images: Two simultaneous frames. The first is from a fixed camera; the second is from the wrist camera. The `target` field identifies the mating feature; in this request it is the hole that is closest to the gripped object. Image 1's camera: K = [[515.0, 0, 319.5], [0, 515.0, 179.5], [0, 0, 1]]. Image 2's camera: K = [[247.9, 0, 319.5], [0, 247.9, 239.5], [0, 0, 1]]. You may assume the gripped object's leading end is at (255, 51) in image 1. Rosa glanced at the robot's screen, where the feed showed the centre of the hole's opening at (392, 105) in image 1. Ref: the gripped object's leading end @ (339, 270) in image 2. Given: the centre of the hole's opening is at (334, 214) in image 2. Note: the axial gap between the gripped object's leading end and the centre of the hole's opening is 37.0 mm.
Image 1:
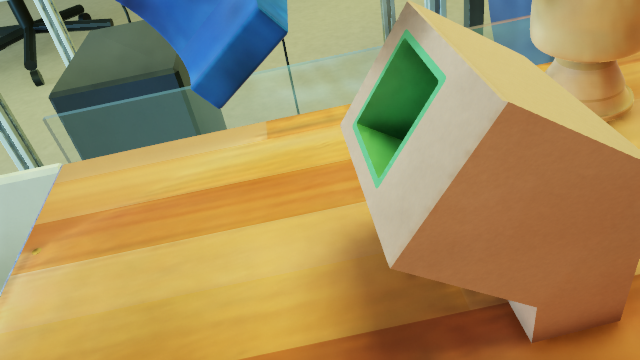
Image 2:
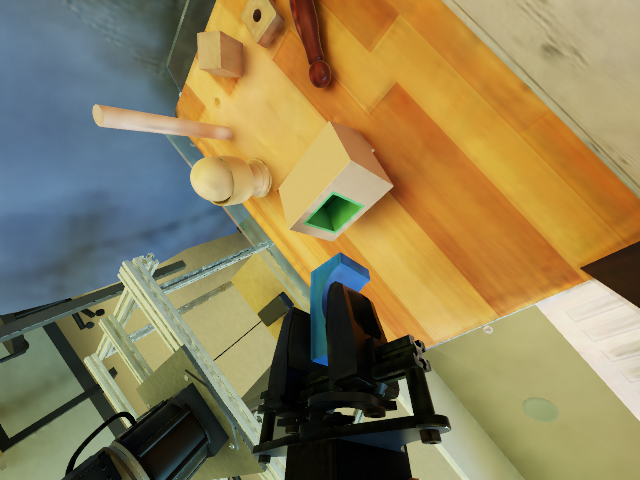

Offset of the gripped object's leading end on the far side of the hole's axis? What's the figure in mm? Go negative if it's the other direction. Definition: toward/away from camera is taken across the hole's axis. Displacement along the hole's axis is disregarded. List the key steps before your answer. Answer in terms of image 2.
Image 2: leading end at (339, 270), hole at (334, 214)
Image 1: leading end at (255, 51), hole at (392, 105)
Let g be the gap along the axis, d the offset away from image 2's camera, and s the offset to the right in image 2
s ≈ -10.5 mm
In image 2 it looks 37.8 mm out along the axis: 0.78 g + 0.62 d + 0.02 s = 37.8
In image 1 it looks -0.1 mm across the axis (down is positive): 0.57 d + 0.82 s = -0.1
Solving: g = 36.9 mm, d = 14.9 mm
Answer: +14.9
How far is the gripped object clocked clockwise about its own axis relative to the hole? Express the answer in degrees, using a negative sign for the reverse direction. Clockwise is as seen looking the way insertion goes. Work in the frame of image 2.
+4
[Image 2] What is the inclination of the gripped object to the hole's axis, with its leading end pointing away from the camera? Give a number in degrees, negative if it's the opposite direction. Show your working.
Leading end at (339, 270)
10 mm back along its center line: (340, 282)
If it were straight, that would be at (343, 283)
The difference has a component of 1.3 px nearer to the camera
At about 0.6 px/mm, that's 1.3 / 0.6 = 2.2 mm
Its rear end leans asin(2.2 / 10) = 13° that way, so its leading end points further from the camera
Answer: +13
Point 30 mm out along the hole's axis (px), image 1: (292, 66)
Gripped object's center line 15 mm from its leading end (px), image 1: (211, 16)
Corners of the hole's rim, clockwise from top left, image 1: (404, 37), (439, 81), (378, 179), (356, 123)
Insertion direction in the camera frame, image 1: [0.89, 0.28, 0.35]
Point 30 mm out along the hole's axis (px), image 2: (347, 247)
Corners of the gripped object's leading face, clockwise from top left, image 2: (310, 272), (340, 250), (369, 269), (338, 287)
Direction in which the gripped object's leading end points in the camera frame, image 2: [-0.01, -0.71, 0.70]
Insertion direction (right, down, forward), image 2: [-0.26, -0.79, 0.56]
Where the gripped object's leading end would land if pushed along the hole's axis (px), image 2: (325, 230)
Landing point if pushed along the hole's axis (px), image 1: (369, 95)
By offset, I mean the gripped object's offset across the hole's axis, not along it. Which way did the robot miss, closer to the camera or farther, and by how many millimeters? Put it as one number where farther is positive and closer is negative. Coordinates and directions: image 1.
+18.0 mm
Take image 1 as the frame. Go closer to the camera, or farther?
Closer.
